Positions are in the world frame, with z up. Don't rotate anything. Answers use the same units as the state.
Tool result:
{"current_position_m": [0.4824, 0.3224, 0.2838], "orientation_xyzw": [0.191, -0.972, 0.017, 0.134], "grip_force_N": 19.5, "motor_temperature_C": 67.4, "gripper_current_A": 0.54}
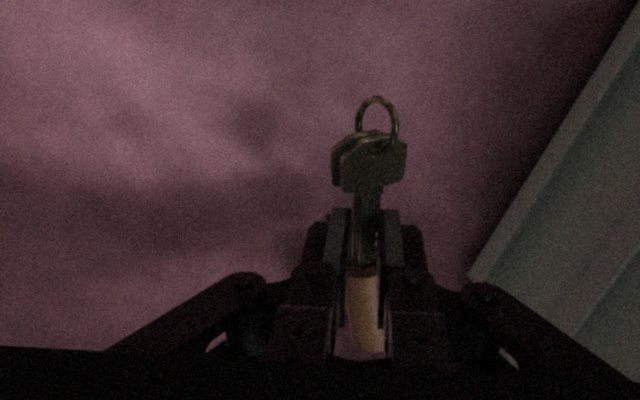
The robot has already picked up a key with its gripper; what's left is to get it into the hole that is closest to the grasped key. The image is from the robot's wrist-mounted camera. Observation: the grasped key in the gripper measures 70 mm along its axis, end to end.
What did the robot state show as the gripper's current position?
[0.4824, 0.3224, 0.2838]

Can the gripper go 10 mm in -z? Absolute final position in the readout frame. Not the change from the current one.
[0.4824, 0.3224, 0.2738]
